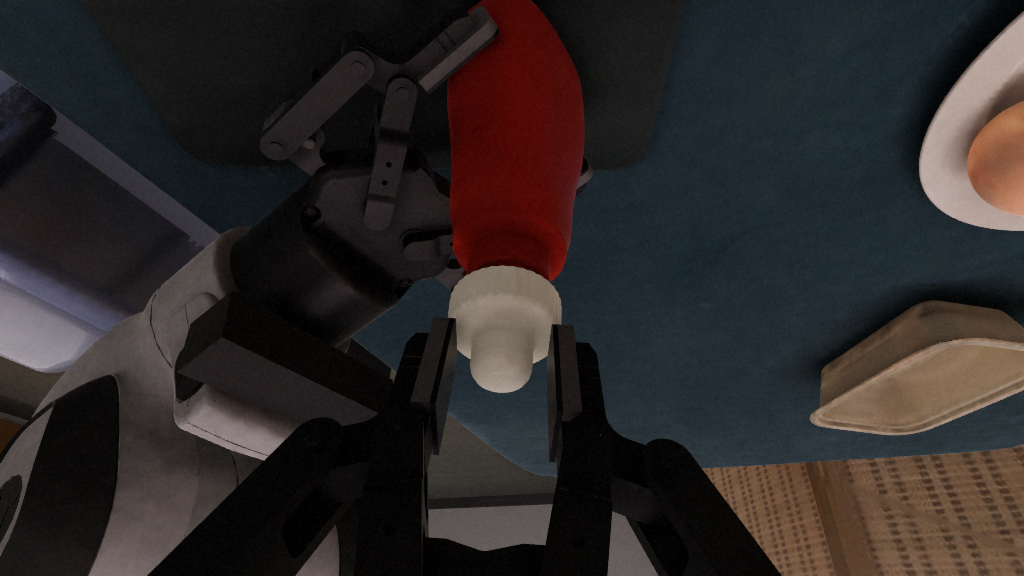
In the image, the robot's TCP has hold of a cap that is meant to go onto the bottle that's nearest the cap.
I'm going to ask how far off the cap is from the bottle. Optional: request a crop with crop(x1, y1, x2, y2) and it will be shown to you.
crop(360, 220, 620, 480)
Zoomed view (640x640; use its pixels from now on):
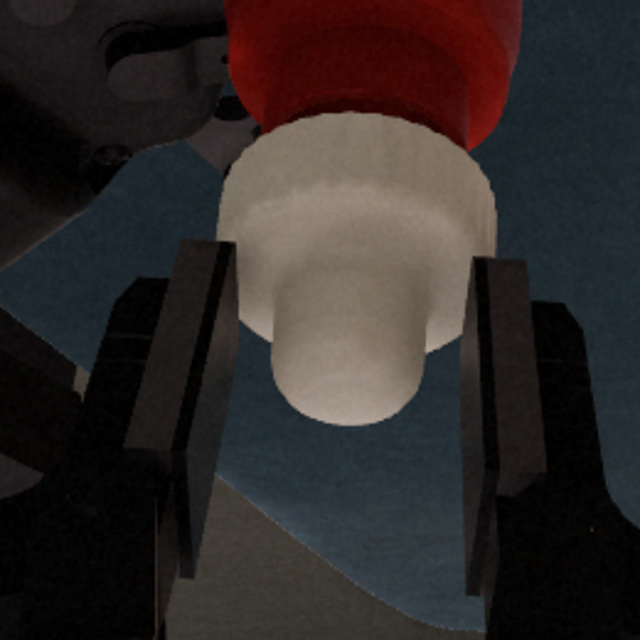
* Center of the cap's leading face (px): [358, 211]
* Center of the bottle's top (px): [362, 156]
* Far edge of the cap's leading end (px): [352, 297]
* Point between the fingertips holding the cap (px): [348, 332]
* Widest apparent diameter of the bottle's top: 209 px
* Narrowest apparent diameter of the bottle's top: 122 px
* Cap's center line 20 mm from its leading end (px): [350, 323]
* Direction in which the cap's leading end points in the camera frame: [0.04, -0.71, 0.70]
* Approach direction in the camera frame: [0.05, -0.81, 0.58]
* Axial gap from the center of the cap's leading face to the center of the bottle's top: 8 mm
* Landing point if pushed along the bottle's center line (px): [361, 165]
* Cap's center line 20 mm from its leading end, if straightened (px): [349, 337]
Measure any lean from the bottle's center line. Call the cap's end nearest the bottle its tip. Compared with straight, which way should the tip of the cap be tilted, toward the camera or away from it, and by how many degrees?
Toward the camera, 9°
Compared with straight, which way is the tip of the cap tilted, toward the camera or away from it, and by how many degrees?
Away from the camera, 9°
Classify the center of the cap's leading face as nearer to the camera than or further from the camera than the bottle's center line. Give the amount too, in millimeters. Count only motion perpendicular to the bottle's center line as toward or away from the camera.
2 mm further
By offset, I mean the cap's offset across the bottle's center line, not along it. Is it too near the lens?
No
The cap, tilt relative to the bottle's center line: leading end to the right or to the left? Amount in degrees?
0°
